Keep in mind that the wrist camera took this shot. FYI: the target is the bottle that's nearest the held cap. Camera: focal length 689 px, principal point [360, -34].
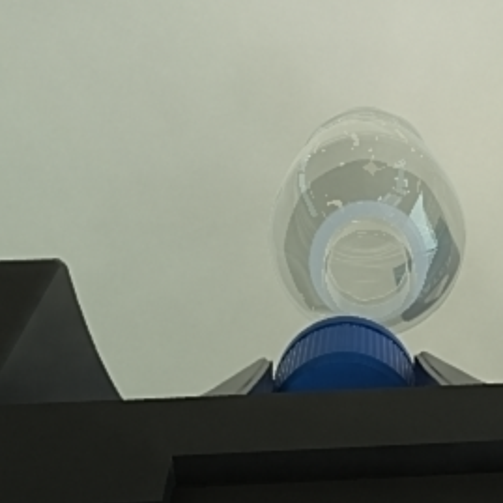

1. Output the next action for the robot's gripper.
Tilt the held cap's back end 4 degrees to the near side, pivoting on its leading end. Shift the held cap 5.4 mm right and 12.7 mm to the near side. Then push it straight on.
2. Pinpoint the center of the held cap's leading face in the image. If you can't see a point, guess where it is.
[345, 388]
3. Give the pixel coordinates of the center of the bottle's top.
[369, 278]
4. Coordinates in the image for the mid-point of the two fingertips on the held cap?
[338, 374]
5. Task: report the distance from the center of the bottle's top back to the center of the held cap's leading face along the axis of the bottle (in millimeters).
28.0 mm
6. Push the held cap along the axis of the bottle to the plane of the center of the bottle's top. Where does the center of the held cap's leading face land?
[347, 331]
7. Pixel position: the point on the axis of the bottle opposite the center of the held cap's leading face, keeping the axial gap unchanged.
[371, 324]
